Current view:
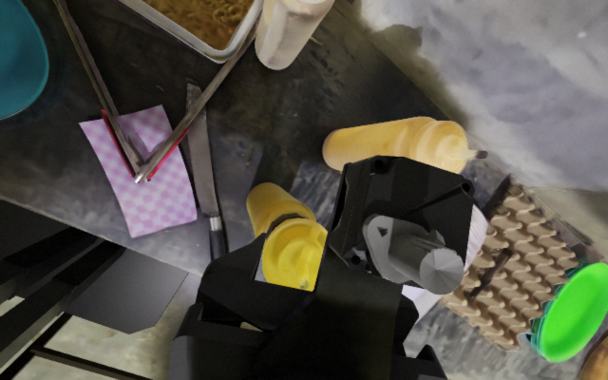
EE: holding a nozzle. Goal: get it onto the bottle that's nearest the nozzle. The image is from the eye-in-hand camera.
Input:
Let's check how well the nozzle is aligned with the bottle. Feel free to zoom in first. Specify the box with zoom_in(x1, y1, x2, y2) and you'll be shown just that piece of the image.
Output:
zoom_in(220, 200, 380, 360)
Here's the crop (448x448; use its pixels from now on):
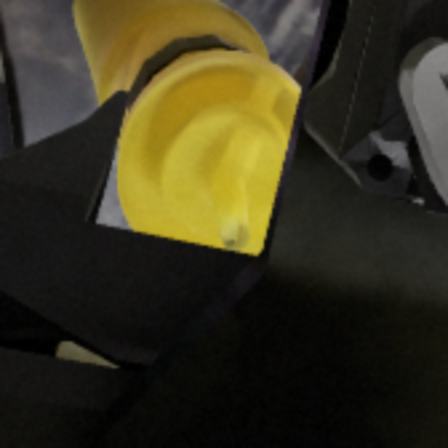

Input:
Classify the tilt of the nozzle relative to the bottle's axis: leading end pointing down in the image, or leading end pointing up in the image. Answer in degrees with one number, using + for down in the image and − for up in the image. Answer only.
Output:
4

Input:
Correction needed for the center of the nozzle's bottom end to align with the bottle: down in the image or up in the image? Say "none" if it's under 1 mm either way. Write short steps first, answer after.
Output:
Leading end at x=218, y=149, bottle at x=209, y=119
Gap along the axis ≈ 35.6 mm
Pushed straight on, it lands at x=191, y=106
Its miss has a component of 14.4 px up in the image
Scale that way ≈ 2.95 px/mm
Offset = 14.4 / 2.95 = 4.9 mm
=> down

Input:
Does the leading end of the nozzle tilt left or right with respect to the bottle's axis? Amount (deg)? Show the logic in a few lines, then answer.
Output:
Leading end at x=218, y=149
50 mm back along its center line: x=235, y=231
If it were straight, that would be at x=278, y=241
The difference has a component of 41.9 px left
At about 4.65 px/mm, that's 41.9 / 4.65 = 9.0 mm
Its tail end leans asin(9.0 / 50) = 10° that way, so its leading end points right
=> 10° right
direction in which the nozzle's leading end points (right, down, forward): [-0.09, -0.09, 0.99]
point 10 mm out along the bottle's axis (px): x=216, y=130
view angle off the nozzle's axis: 20°
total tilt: 11°
